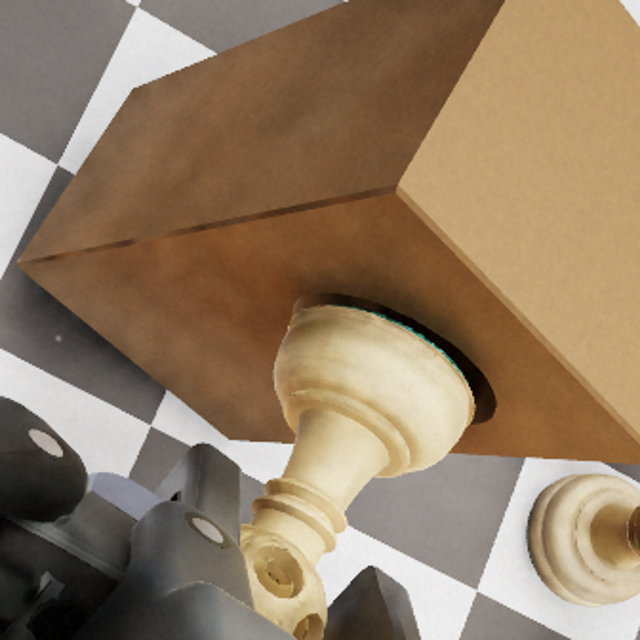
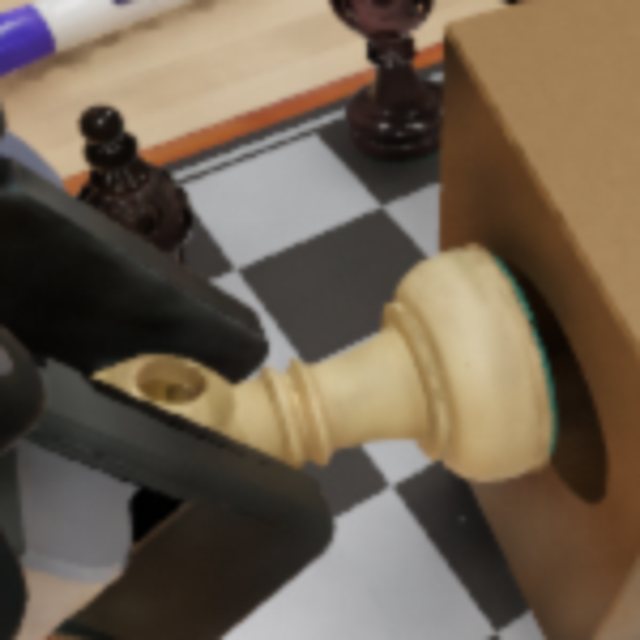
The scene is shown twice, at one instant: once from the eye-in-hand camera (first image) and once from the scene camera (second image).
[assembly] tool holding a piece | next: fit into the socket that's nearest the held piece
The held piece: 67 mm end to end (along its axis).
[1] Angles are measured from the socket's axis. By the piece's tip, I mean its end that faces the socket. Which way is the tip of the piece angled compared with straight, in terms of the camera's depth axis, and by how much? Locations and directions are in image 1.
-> Away from the camera, 6°

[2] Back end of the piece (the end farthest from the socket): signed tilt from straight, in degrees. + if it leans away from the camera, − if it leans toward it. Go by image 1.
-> -6°

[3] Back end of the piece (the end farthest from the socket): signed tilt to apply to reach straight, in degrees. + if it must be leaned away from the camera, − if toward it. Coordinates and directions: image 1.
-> 6°

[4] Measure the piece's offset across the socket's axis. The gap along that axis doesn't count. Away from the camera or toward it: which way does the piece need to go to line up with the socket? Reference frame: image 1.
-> away

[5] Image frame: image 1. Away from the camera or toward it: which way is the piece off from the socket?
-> toward
